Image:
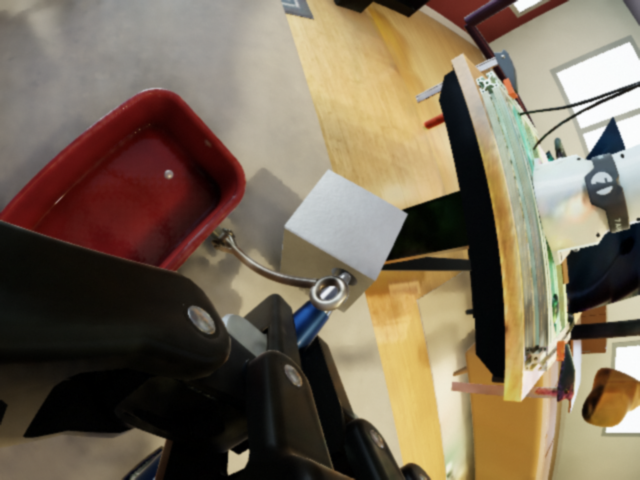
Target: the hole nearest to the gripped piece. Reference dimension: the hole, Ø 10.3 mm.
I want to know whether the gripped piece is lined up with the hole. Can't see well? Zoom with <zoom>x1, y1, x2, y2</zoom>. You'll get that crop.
<zoom>240, 220, 400, 380</zoom>
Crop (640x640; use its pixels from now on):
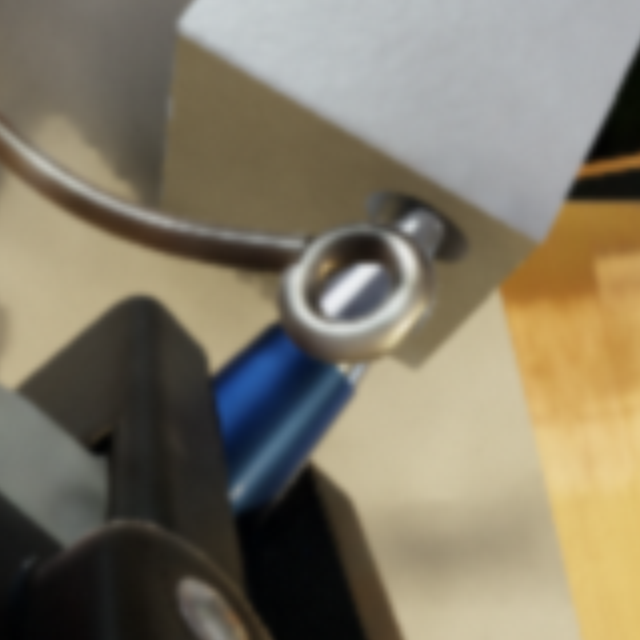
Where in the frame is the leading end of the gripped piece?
(431, 220)
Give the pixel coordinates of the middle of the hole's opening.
(417, 227)
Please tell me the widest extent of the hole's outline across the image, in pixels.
116
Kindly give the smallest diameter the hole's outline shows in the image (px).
49
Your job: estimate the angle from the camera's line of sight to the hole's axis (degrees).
65
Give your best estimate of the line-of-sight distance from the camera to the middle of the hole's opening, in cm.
10.4 cm
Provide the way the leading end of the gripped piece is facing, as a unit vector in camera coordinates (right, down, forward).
[0.63, -0.67, 0.39]
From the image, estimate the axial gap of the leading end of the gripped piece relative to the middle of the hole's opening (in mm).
2.4
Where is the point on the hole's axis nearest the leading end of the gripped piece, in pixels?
(404, 249)
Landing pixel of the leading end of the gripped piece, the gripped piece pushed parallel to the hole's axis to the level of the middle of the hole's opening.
(444, 197)
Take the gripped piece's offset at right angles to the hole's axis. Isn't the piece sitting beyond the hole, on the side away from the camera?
No
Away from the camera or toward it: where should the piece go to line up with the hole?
Away from it
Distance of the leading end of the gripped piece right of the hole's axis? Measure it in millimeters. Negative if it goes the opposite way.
+0.7
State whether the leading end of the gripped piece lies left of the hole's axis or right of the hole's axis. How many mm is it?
0.7 mm right
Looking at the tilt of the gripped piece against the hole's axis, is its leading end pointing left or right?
Right
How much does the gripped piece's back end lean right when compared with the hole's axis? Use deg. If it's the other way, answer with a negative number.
-10
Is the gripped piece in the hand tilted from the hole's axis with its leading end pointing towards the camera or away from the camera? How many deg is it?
3° towards
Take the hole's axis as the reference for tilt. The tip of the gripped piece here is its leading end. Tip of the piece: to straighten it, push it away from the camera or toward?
Away
